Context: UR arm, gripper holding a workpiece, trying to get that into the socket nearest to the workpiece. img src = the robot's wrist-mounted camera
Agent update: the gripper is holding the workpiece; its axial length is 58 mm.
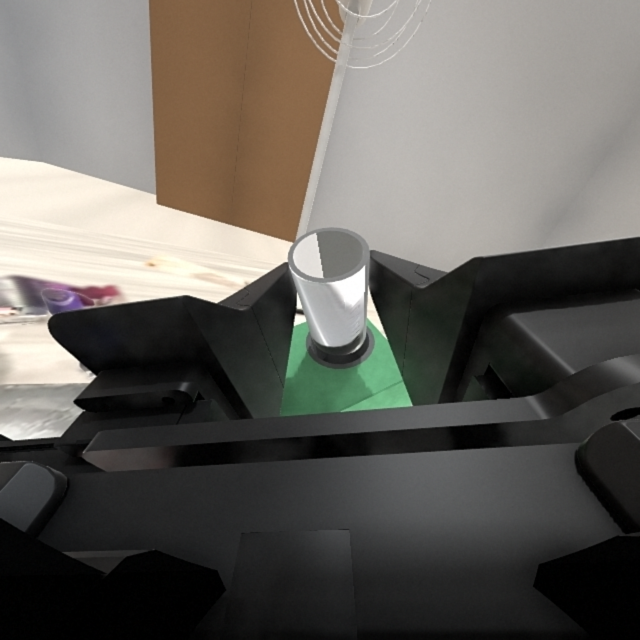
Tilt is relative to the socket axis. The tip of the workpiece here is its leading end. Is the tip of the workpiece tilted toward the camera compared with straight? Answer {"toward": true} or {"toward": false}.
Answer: {"toward": false}

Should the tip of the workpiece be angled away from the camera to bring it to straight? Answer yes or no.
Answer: no

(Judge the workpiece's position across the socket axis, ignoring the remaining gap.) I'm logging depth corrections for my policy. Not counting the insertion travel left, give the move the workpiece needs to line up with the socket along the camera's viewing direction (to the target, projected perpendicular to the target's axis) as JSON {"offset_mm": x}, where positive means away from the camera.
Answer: {"offset_mm": 3}
